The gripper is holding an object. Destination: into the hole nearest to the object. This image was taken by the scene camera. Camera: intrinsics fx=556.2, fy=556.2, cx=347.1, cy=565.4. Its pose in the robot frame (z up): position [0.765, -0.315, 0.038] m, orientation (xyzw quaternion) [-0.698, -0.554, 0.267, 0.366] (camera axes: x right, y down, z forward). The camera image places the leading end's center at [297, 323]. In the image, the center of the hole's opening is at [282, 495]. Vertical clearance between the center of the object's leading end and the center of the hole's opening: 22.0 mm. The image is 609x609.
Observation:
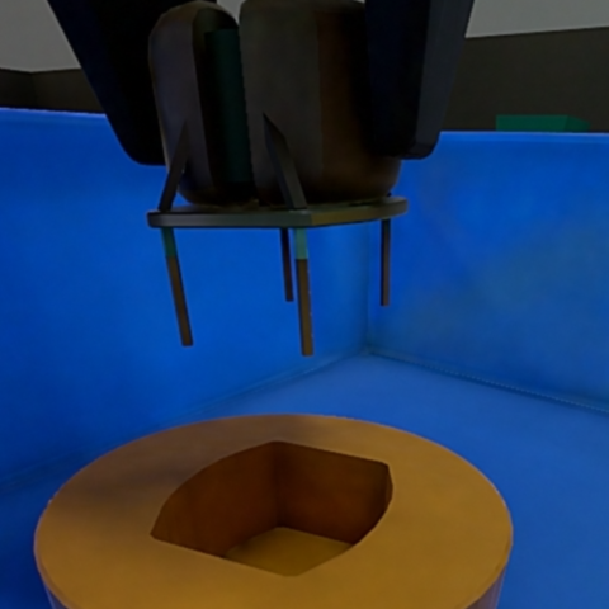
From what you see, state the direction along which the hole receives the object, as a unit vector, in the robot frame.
[0.00, 0.00, -1.00]
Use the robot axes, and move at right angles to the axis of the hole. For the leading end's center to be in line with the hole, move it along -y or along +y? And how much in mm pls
3.8 mm -y
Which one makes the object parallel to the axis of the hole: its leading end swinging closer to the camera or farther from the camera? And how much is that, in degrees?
1° farther
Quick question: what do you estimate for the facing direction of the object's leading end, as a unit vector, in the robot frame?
[0.03, 0.05, -1.00]
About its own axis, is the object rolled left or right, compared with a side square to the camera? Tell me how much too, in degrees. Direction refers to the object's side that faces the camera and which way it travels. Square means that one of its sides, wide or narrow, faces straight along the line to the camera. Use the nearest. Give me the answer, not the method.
26° left
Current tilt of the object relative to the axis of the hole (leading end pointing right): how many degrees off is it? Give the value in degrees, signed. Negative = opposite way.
3
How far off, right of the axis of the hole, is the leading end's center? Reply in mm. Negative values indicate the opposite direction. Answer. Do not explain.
2.7
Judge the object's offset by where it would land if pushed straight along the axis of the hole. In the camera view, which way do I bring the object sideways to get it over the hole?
To the left
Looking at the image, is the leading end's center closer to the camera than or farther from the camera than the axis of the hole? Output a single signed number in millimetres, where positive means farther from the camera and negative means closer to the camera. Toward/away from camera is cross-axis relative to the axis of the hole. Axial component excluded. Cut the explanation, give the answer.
7.2
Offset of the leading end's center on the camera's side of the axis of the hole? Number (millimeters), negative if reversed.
-7.2
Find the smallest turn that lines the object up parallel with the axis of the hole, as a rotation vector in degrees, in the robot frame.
[-3, 2, 0]
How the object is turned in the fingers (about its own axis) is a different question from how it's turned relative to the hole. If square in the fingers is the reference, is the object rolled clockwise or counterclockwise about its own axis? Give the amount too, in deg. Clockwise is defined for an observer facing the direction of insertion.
3° clockwise
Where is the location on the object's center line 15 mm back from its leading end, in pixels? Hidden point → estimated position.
[287, 187]
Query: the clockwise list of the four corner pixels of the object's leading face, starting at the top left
[179, 346], [287, 300], [390, 304], [310, 357]
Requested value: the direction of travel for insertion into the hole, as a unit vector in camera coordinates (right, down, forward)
[-0.03, 0.81, 0.59]
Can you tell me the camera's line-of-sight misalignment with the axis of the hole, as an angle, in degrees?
61
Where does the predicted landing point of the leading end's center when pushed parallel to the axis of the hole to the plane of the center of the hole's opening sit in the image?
[300, 472]
